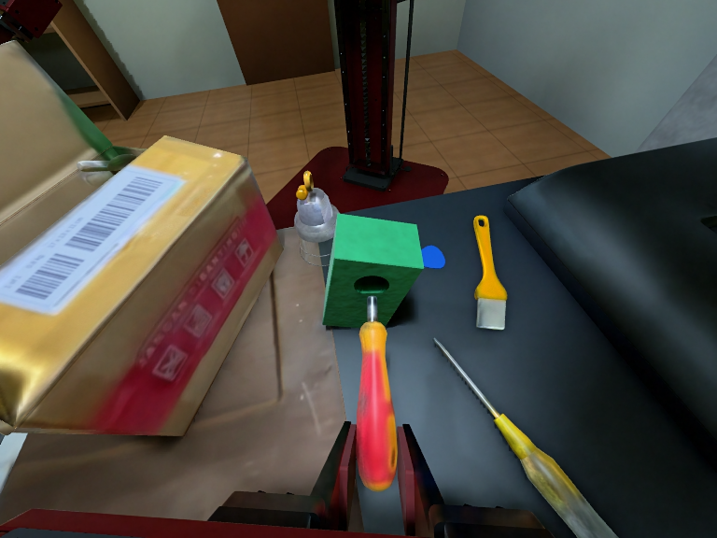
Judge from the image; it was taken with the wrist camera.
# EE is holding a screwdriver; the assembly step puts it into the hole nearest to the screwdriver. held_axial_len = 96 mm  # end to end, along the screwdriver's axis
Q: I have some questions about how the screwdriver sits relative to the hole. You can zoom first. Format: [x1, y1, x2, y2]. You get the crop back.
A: [310, 240, 490, 420]
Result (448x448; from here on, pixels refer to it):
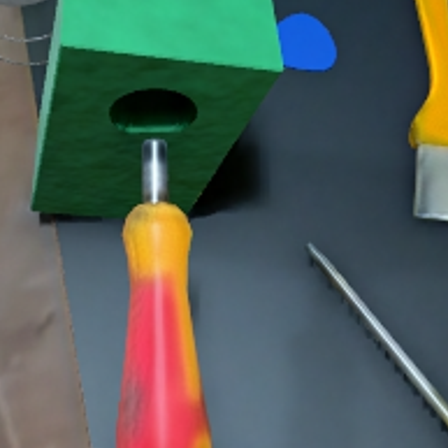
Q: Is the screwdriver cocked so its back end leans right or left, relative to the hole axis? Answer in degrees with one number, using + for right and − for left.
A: 0
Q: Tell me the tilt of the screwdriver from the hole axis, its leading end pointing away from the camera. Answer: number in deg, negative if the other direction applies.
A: -13
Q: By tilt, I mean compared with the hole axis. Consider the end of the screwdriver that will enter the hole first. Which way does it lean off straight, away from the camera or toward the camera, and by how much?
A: Toward the camera, 13°
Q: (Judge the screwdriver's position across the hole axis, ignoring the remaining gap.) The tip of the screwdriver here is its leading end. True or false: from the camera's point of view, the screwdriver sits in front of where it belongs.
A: False
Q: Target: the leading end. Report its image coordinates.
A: (154, 141)
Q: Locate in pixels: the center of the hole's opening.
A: (153, 113)
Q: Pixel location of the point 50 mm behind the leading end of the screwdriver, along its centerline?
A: (160, 360)
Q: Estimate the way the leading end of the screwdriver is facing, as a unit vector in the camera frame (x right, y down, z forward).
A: [-0.01, -0.92, 0.39]
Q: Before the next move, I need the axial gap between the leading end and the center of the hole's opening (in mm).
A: 6.9 mm
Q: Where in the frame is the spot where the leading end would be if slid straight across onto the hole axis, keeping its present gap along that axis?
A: (153, 137)
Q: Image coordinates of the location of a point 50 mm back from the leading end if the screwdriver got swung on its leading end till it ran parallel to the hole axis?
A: (159, 354)
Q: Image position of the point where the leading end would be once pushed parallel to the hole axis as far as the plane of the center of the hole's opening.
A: (153, 118)
